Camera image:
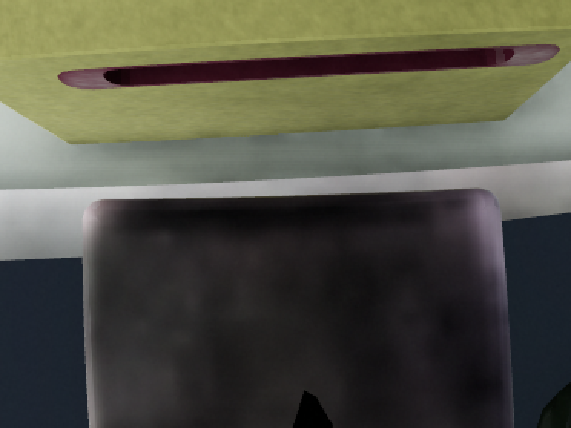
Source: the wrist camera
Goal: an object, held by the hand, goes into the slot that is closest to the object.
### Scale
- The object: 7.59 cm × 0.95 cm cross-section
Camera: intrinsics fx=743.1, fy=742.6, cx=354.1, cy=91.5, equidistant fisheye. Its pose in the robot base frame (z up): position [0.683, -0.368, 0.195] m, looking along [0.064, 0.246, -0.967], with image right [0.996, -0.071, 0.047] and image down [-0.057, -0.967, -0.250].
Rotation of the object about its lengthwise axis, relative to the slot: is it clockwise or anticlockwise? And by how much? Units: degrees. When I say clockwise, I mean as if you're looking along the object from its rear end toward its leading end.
clockwise, 2°
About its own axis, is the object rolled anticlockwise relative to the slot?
no
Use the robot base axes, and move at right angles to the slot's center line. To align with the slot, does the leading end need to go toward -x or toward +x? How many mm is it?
+x, 4.9 mm
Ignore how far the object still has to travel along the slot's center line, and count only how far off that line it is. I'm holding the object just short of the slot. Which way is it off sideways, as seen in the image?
Left.
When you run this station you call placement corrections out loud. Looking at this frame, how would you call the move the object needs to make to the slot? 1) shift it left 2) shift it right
2
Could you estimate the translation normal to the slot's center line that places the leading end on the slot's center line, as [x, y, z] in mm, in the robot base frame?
[4.9, 0.0, -0.2]
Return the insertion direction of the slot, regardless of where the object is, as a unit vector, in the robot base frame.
[0.00, 1.00, 0.00]
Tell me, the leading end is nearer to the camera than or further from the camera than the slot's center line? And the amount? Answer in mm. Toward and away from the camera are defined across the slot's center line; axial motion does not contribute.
nearer, 0.2 mm
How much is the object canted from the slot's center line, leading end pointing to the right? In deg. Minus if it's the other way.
1
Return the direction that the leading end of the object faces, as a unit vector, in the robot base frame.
[0.02, 1.00, 0.00]
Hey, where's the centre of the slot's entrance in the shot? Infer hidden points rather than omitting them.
[309, 66]
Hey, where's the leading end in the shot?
[289, 195]
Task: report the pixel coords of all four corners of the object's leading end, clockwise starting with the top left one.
[83, 197], [495, 183], [485, 189], [94, 202]
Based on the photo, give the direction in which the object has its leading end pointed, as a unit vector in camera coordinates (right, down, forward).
[-0.05, -0.97, 0.25]
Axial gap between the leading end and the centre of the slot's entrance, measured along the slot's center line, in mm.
23.8 mm
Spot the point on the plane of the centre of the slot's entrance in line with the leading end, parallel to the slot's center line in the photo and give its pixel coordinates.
[283, 68]
